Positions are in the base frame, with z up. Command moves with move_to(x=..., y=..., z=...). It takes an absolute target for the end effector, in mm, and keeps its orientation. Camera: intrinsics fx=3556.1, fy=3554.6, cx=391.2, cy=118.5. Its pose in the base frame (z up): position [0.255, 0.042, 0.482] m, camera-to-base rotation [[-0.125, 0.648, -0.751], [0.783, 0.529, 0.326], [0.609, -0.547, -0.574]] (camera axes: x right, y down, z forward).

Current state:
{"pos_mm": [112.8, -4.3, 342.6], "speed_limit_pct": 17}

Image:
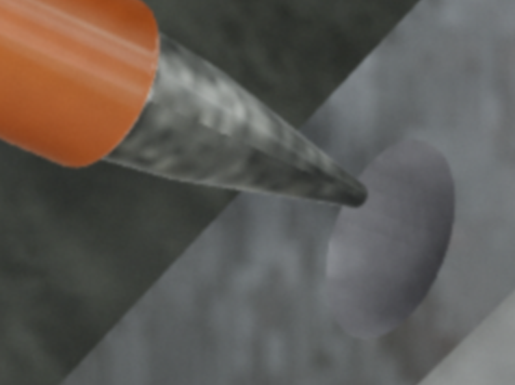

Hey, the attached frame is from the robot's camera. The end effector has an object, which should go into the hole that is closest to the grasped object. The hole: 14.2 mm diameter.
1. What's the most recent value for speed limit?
17%

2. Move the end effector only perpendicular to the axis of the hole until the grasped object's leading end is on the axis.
move_to(x=116.2, y=-3.2, z=343.4)
